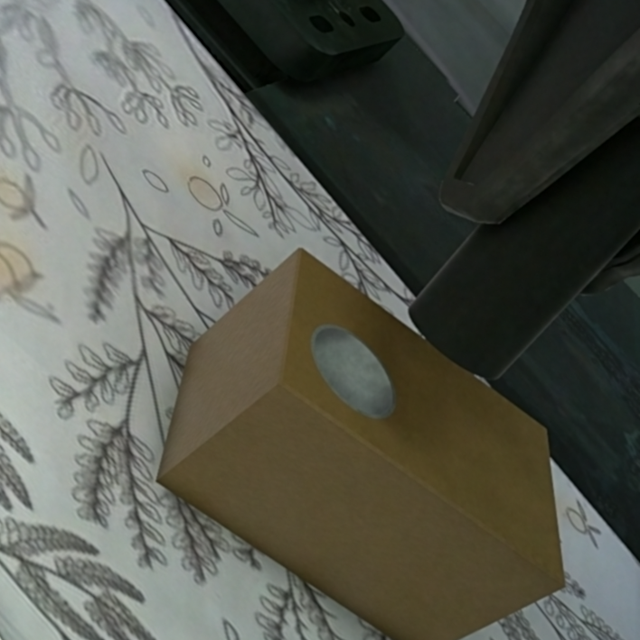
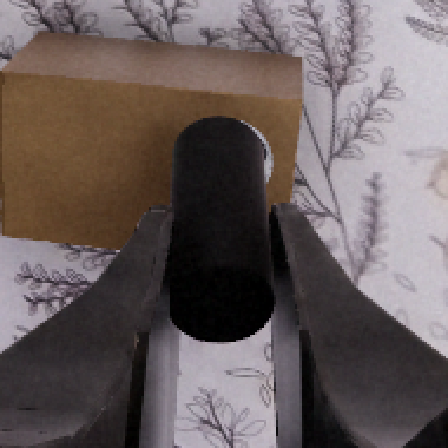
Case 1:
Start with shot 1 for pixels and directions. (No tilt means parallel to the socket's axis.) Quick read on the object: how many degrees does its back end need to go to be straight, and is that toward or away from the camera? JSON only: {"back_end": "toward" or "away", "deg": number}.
{"back_end": "toward", "deg": 9}

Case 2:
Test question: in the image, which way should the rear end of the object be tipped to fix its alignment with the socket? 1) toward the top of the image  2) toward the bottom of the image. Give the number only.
2

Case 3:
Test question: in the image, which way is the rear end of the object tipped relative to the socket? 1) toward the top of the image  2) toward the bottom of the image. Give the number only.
1

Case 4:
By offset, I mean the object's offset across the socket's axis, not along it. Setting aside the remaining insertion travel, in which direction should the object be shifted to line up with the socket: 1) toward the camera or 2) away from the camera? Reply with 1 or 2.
2

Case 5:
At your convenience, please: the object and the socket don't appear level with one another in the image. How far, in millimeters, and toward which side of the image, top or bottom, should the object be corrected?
Toward the top, 5.1 mm

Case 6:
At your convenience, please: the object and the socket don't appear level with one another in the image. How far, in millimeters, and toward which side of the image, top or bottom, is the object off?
Toward the bottom, 5.1 mm
